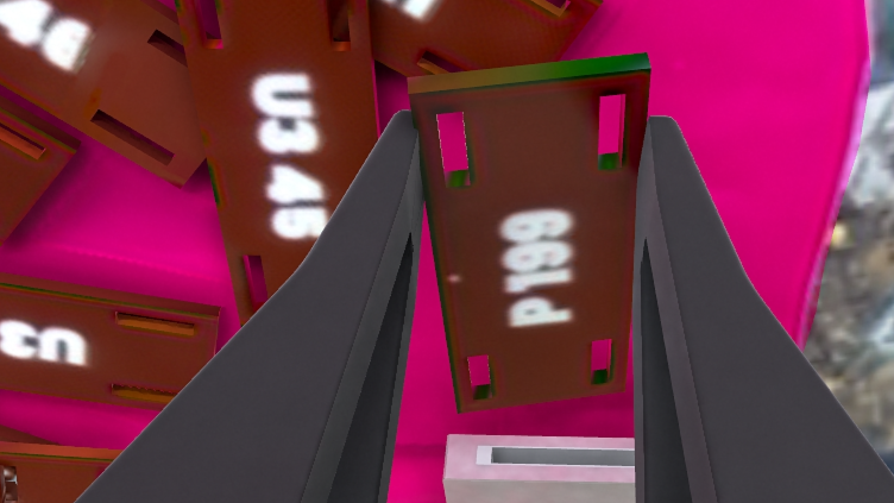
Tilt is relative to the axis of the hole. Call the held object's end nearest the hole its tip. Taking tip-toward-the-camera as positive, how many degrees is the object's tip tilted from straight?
-4 degrees
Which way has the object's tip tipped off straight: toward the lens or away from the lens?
Away from the lens, by 4°.
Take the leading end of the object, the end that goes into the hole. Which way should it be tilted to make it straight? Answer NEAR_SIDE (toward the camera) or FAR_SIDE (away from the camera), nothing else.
NEAR_SIDE
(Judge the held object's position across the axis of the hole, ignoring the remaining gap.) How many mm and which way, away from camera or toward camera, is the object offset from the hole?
1.9 mm toward the camera.
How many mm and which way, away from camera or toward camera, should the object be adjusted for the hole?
1.9 mm away from the camera.
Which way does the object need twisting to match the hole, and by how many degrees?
Clockwise, 10°
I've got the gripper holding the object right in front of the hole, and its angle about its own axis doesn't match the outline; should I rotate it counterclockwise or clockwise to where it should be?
Rotate it 10° clockwise.
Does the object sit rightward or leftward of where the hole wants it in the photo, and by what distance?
Leftward, 4.9 mm
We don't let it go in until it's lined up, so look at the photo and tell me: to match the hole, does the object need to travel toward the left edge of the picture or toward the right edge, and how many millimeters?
Toward the right edge, 4.9 mm
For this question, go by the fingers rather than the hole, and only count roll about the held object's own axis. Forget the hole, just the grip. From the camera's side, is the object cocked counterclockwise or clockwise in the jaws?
counterclockwise
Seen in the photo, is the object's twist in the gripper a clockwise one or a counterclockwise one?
It's a counterclockwise twist.
